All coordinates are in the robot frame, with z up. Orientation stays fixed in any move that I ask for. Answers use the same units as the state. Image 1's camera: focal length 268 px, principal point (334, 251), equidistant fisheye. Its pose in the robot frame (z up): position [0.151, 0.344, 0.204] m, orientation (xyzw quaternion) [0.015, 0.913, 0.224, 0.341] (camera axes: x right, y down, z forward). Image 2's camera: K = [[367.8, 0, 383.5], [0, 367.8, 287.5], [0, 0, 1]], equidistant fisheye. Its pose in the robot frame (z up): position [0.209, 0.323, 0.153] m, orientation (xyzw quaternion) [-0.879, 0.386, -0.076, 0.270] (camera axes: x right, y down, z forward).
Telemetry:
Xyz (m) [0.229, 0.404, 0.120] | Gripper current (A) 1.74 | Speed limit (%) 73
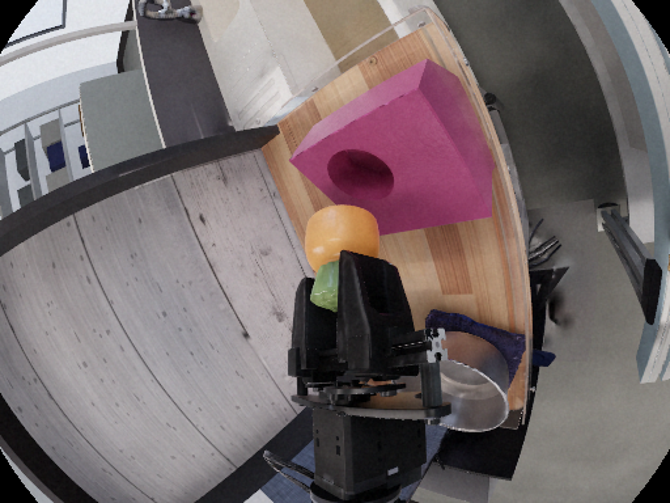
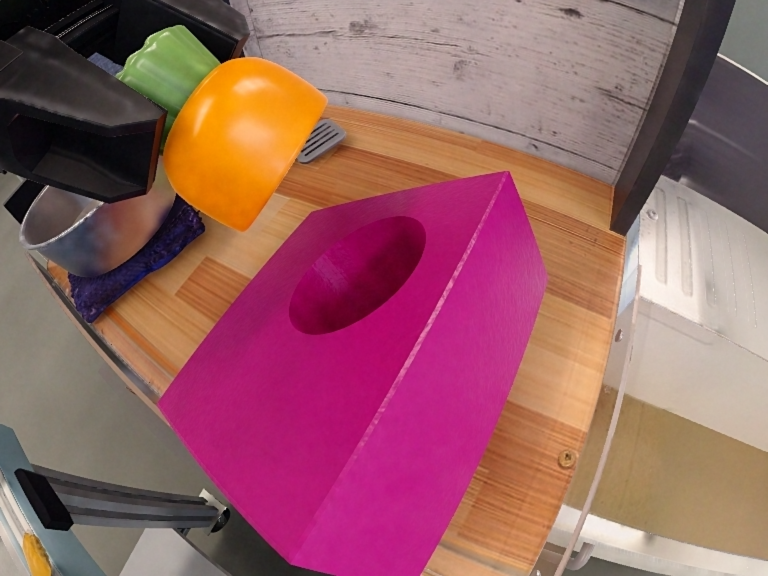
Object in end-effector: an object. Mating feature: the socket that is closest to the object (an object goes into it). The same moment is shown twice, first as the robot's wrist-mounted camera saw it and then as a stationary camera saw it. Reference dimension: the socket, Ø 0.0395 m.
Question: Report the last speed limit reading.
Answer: 73%

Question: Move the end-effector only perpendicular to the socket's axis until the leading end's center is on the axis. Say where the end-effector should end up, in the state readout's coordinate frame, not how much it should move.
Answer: [0.224, 0.397, 0.124]
